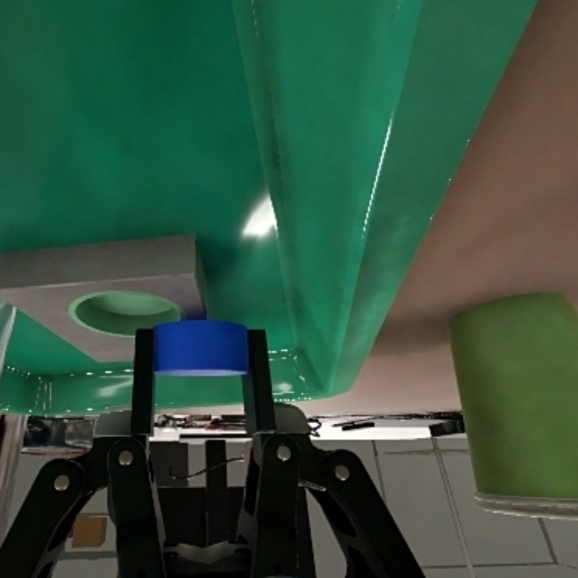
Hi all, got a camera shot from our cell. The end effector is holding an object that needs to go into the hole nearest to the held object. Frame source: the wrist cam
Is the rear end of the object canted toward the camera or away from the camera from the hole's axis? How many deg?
away, 10°
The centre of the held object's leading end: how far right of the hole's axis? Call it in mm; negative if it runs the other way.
28.3
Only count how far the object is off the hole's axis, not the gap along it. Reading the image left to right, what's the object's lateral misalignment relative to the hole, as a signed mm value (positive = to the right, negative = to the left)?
+28.3 mm
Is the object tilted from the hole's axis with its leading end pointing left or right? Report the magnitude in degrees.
left, 1°
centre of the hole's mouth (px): (129, 317)
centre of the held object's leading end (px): (199, 330)
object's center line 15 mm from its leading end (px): (199, 368)
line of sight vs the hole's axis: 67°
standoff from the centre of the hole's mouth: 5.1 mm
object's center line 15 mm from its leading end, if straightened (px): (200, 367)
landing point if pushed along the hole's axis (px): (199, 318)
